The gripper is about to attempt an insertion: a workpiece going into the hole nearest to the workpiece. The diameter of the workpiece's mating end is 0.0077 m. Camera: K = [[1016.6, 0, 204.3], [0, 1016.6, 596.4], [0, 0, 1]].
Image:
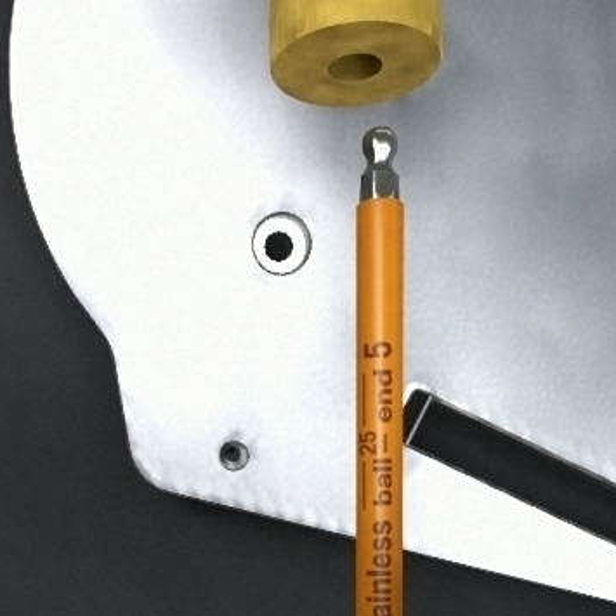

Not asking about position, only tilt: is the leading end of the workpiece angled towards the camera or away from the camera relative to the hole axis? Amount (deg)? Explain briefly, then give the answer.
Leading end at (379, 130)
50 mm back along its center line: (379, 440)
If it were straight, that would be at (385, 437)
The difference has a component of 3.2 px away from the camera
At about 0.88 px/mm, that's 3.2 / 0.88 = 3.6 mm
Its rear end leans asin(3.6 / 50) = 4° that way, so its leading end points towards the camera
Answer: 4 degrees towards
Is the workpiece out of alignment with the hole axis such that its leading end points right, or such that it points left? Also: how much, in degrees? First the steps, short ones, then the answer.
Leading end at (379, 130)
50 mm back along its center line: (379, 440)
If it were straight, that would be at (385, 437)
The difference has a component of 5.5 px left
At about 6.17 px/mm, that's 5.5 / 6.17 = 0.9 mm
Its rear end leans asin(0.9 / 50) = 1° that way, so its leading end points right
Answer: 1 degree right
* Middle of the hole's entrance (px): (355, 67)
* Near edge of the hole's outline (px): (354, 53)
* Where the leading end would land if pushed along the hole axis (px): (378, 64)
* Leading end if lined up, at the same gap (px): (356, 132)
